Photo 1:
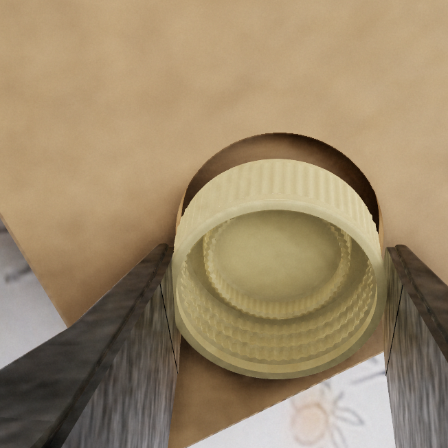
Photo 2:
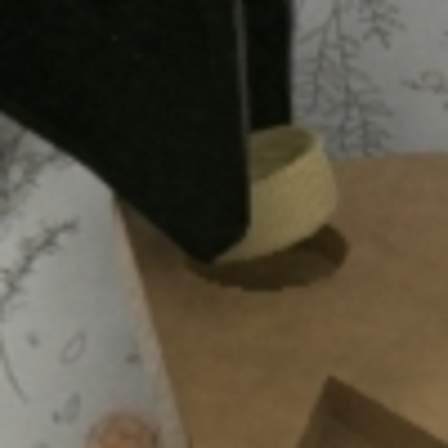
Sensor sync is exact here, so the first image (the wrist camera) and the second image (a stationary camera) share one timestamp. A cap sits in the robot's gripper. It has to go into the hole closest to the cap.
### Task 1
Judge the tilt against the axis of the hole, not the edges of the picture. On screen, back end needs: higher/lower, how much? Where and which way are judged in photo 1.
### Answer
Higher, 18.0°
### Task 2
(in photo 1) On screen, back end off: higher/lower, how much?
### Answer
Lower, 18.0°
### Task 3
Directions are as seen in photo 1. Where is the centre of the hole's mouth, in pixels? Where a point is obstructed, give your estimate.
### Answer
(279, 236)
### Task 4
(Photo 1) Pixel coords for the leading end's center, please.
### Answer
(277, 242)
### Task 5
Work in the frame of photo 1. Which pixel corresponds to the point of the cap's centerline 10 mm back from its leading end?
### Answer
(276, 281)
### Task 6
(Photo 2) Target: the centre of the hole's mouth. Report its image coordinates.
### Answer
(263, 247)
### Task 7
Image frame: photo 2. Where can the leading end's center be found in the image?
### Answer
(264, 225)
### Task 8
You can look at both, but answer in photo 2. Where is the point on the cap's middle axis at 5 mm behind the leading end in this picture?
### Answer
(255, 201)
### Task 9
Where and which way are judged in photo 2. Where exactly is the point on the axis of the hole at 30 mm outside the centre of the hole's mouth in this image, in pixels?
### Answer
(257, 97)
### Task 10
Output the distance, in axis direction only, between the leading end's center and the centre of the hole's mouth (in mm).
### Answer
4.5 mm
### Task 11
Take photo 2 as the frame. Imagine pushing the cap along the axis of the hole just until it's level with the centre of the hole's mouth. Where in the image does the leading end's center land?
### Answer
(265, 247)
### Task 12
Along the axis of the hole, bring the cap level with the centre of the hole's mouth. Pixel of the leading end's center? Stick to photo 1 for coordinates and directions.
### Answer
(277, 234)
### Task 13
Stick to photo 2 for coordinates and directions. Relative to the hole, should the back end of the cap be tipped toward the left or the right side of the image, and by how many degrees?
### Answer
Toward the right side, 17.5 degrees
